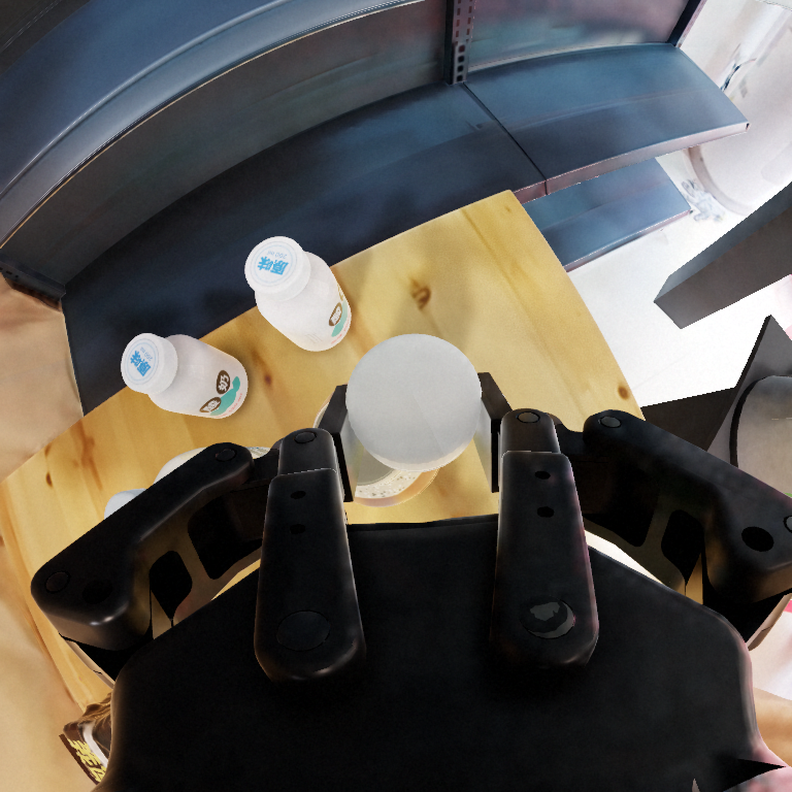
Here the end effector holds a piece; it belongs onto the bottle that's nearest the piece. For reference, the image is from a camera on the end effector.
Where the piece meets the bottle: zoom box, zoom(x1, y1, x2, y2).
zoom(240, 290, 570, 620)
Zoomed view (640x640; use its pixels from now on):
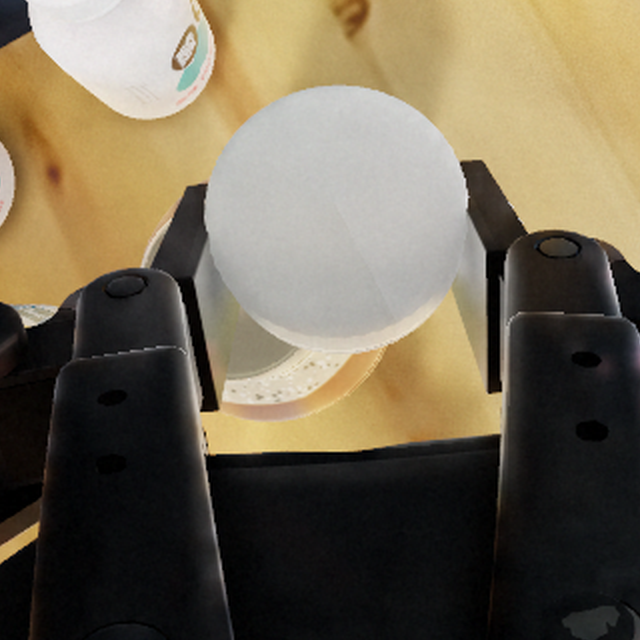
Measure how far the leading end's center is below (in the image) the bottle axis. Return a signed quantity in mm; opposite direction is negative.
-9
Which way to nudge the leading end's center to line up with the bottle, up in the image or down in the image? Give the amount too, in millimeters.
9 mm down
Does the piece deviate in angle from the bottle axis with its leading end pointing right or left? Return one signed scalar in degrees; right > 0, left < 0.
+2
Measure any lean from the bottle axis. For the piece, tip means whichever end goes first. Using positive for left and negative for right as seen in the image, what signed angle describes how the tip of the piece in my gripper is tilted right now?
-2°
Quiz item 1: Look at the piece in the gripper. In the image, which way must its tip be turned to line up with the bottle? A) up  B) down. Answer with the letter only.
A
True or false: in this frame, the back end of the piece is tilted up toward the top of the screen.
True
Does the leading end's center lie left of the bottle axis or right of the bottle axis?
Right
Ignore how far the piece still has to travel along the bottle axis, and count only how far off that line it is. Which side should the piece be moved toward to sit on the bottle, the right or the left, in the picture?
left
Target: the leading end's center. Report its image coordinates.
[340, 233]
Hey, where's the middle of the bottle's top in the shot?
[230, 289]
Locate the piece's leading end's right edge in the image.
[462, 231]
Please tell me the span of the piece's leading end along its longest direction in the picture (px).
241
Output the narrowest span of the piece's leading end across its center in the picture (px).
230
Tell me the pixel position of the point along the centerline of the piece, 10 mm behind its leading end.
[337, 215]
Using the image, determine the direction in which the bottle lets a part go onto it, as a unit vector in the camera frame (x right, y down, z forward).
[0.06, 0.12, 0.99]
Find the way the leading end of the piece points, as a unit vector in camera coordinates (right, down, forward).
[0.10, 0.31, 0.94]
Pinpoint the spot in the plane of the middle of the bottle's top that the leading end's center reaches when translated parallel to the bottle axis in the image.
[341, 236]
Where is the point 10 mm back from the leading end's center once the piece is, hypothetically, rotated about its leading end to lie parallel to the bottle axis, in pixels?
[340, 228]
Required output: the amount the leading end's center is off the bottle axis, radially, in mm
21
